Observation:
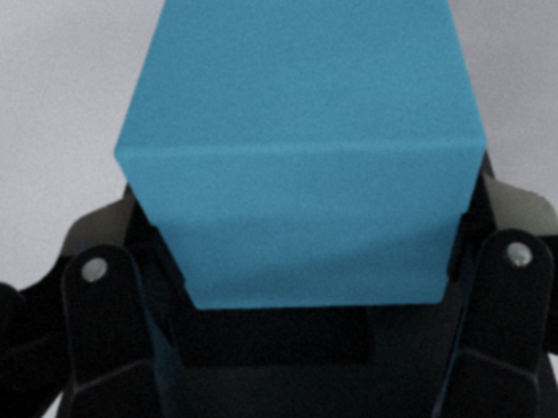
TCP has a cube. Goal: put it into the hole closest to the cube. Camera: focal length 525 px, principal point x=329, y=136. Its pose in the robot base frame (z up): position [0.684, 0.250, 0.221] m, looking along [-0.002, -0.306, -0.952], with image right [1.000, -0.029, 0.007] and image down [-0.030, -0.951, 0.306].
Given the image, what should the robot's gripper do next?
Shift the cube 19 mm left and 5 mm to the near side. Then guide it straight in.
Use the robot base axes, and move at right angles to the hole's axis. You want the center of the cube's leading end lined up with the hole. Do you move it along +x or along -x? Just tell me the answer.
-x
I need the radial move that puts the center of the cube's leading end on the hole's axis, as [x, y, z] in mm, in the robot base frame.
[-18.4, -3.8, 6.7]
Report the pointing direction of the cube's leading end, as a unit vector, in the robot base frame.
[0.01, -0.86, -0.51]
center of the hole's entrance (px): x=256, y=251
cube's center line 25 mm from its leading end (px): x=313, y=146
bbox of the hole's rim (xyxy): [117, 161, 376, 370]
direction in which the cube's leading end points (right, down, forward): [0.04, 0.66, 0.75]
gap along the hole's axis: 11 mm
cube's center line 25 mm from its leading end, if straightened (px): x=314, y=144
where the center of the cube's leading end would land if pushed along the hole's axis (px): x=320, y=226
